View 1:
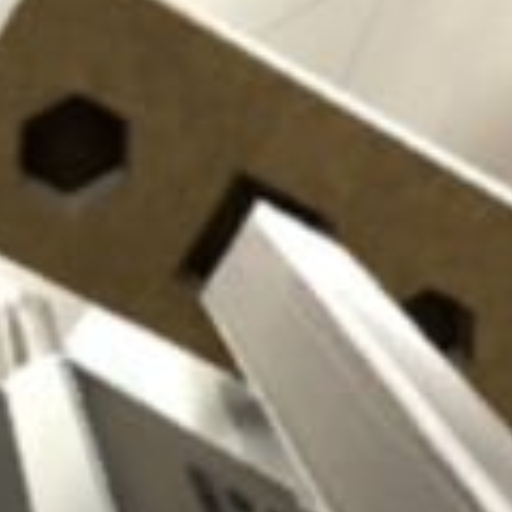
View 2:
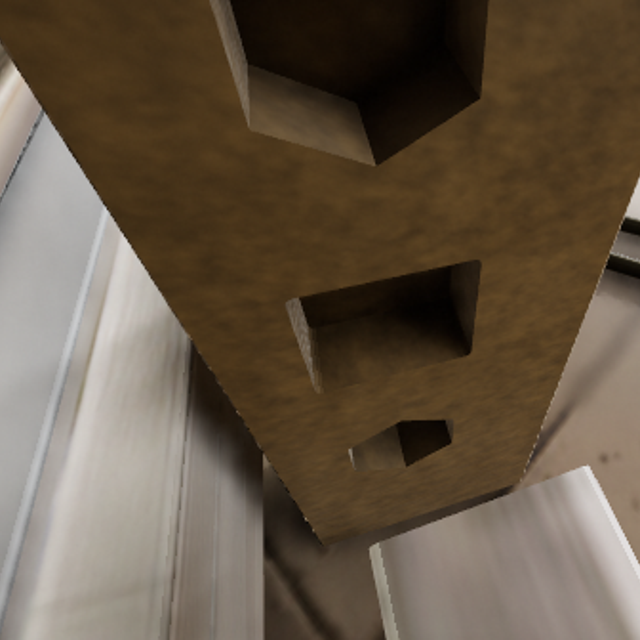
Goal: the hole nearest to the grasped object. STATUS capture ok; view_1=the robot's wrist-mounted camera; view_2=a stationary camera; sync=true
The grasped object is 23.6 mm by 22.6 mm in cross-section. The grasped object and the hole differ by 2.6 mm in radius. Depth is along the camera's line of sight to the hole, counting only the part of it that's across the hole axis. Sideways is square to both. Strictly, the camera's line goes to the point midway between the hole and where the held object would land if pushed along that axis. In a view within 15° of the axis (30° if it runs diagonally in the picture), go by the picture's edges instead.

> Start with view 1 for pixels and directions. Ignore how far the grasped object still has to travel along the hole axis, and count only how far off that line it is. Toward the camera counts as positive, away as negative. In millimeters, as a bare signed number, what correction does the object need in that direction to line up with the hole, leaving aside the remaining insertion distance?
-5.8
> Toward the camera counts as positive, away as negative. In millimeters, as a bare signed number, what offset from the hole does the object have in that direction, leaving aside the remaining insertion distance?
5.8
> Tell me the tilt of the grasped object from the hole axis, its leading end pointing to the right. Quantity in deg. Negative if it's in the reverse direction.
-2
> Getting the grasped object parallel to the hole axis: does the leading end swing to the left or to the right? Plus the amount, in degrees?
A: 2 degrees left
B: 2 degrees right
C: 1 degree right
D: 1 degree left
B
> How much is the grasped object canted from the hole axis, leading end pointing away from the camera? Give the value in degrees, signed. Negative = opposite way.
1
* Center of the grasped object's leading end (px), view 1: (273, 273)
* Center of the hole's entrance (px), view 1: (256, 251)
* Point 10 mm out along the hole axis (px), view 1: (265, 264)
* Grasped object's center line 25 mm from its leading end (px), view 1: (301, 310)
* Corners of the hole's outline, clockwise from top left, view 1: (238, 168), (339, 224), (274, 332), (171, 278)
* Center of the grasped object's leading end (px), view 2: (477, 533)
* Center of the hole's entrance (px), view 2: (392, 332)
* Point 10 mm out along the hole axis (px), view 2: (406, 387)
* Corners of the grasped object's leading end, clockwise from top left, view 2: (368, 546), (591, 463), (550, 524), (381, 591)
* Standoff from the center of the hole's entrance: 31.8 mm
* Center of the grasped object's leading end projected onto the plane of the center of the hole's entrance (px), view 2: (411, 310)
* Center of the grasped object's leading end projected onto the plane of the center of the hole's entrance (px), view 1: (246, 229)
